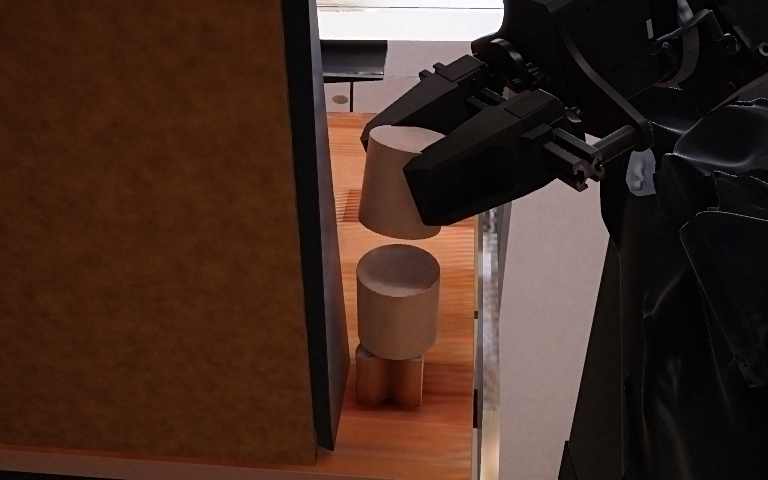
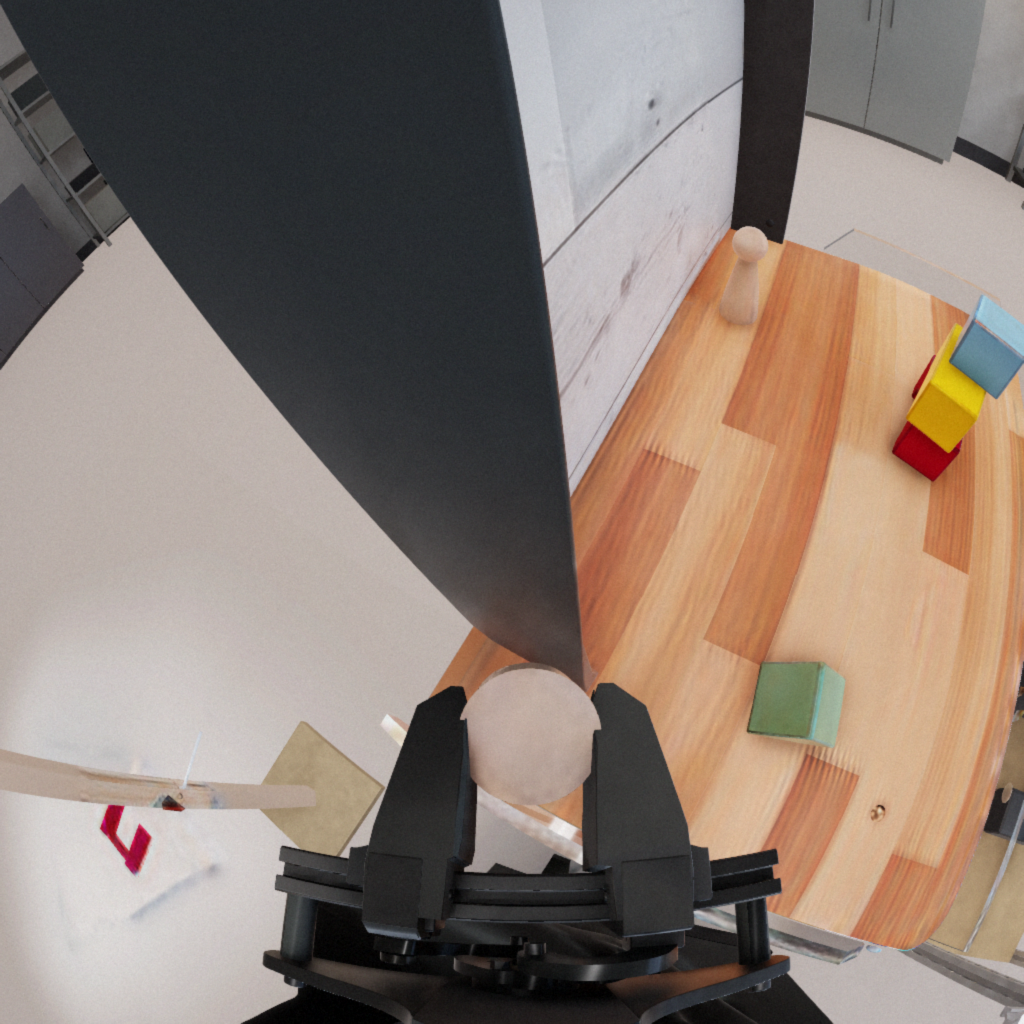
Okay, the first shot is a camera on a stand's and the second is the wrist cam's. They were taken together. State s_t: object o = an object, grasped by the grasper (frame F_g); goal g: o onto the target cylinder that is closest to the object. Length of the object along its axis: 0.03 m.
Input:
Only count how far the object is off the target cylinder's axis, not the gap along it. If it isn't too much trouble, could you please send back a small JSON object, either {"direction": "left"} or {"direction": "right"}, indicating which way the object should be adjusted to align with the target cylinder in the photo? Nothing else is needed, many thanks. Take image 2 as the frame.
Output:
{"direction": "left"}
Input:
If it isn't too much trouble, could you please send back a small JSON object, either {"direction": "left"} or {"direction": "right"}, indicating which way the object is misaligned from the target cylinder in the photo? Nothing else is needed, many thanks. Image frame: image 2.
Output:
{"direction": "right"}
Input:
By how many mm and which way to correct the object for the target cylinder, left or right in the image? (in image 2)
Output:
5.0 mm left
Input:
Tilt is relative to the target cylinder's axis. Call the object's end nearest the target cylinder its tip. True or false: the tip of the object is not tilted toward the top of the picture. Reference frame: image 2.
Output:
False
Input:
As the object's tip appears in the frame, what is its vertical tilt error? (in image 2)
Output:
Tip tilted up
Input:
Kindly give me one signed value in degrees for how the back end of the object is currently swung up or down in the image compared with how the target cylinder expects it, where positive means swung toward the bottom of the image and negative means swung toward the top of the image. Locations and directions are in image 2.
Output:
+13°
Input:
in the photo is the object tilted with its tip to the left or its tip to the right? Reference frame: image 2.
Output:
left
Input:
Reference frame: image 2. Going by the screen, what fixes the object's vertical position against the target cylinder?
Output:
Bring it higher
